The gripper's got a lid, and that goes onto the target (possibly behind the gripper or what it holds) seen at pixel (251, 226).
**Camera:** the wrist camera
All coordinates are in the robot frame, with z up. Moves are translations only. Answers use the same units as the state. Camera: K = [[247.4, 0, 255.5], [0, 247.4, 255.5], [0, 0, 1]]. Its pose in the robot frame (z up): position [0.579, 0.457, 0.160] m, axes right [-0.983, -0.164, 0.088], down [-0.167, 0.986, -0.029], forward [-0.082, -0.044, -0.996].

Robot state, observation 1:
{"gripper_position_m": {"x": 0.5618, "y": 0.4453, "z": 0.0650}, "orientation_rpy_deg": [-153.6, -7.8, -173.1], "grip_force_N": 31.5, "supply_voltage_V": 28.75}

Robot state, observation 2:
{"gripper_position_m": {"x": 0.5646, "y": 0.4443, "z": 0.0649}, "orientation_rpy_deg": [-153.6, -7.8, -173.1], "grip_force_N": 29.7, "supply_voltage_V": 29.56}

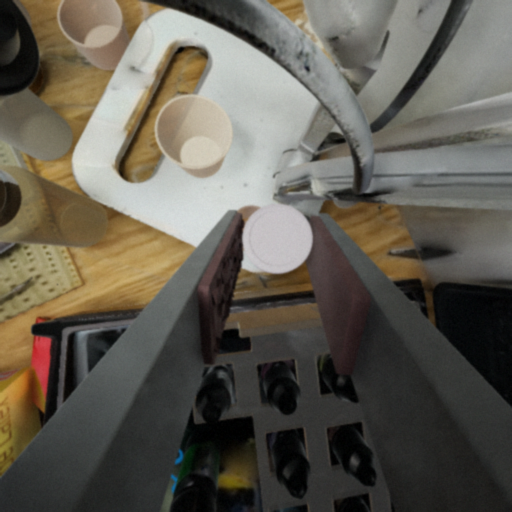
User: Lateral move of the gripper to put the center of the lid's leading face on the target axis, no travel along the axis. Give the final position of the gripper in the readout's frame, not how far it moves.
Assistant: {"x": 0.5725, "y": 0.4359, "z": 0.0649}

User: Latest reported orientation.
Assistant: [-153.6, -7.8, -173.1]

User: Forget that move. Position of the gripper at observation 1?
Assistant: {"x": 0.5618, "y": 0.4453, "z": 0.0650}

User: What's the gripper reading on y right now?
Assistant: 0.4443
